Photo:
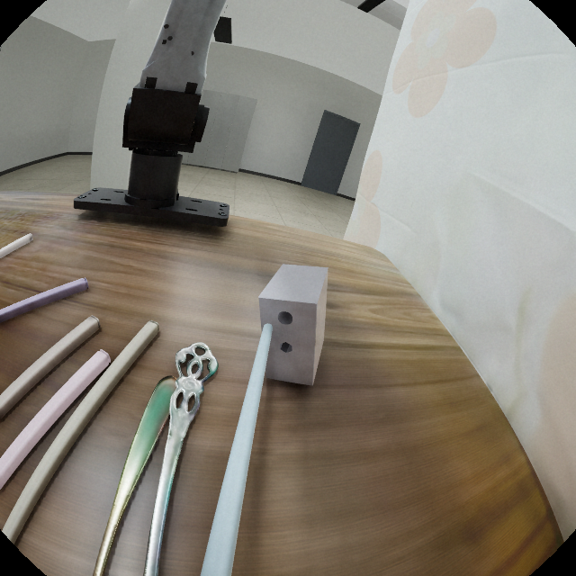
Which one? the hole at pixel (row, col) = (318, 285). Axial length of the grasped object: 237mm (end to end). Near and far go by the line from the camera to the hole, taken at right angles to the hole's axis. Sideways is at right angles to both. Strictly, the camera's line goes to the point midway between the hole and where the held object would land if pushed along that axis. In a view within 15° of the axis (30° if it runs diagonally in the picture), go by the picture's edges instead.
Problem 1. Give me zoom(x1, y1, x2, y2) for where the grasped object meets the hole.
zoom(230, 260, 330, 360)
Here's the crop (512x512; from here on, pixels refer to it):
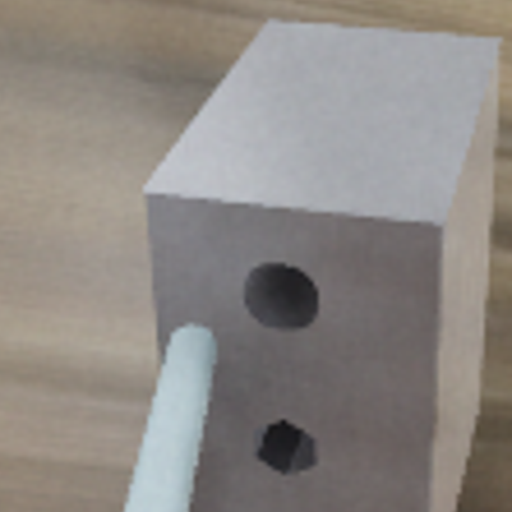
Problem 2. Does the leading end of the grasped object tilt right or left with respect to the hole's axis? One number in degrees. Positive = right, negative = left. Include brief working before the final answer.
Leading end at [194, 339]
10 mm back along its center line: [180, 405]
If it were straight, that would be at [157, 406]
The difference has a component of 19.6 px right
At about 12.08 px/mm, that's 19.6 / 12.08 = 1.6 mm
Its tail end leans asin(1.6 / 10) = 9° that way, so its leading end points left
Answer: -9
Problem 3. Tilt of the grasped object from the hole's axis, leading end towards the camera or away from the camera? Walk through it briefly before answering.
If it were straight, the grasped object would be seen about 40° from end-on
It's seen about 34° from end-on
Its tail end leans 40 - 34 = 6° towards the camera, so its leading end points away from the camera
Answer: Away
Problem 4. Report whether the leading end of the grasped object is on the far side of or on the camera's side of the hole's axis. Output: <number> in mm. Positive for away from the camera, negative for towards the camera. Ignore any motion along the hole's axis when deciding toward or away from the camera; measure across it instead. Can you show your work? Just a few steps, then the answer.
Leading end at [194, 339], hole at [280, 297]
Gap along the axis ≈ 4.6 mm
Pushed straight in, it lands at [210, 311]
Its miss has a component of 45.2 px away from the camera
Scale that way ≈ 8.76 px/mm
Offset = 45.2 / 8.76 = 5.2 mm
Answer: +5.2
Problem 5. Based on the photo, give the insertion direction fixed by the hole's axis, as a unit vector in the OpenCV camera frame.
[0.25, -0.44, 0.86]
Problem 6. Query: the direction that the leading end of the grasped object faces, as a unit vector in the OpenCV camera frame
[0.06, -0.42, 0.91]
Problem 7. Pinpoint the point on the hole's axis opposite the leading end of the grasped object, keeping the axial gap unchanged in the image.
[266, 325]
